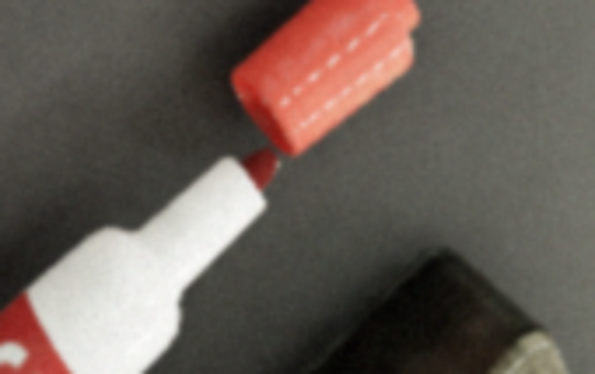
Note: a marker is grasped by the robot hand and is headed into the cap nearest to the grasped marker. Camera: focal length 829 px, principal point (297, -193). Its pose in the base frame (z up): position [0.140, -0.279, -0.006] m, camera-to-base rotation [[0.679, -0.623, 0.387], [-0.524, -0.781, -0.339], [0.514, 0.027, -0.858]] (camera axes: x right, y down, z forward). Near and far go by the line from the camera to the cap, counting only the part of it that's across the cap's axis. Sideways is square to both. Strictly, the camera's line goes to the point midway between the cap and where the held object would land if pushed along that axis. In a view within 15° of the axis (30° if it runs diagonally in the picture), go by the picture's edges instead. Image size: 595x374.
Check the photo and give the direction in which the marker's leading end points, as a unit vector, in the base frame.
[0.99, -0.11, 0.02]

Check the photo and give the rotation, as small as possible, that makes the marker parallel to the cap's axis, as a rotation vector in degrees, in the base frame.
[0, 1, -3]

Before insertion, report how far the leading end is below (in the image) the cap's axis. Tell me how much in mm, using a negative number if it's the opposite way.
5.4

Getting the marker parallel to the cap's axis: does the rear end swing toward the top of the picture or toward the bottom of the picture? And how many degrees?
Up, 2°
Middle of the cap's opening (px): (261, 115)
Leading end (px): (273, 154)
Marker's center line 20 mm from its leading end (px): (162, 258)
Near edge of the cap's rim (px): (268, 107)
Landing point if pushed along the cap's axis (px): (288, 141)
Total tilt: 3°
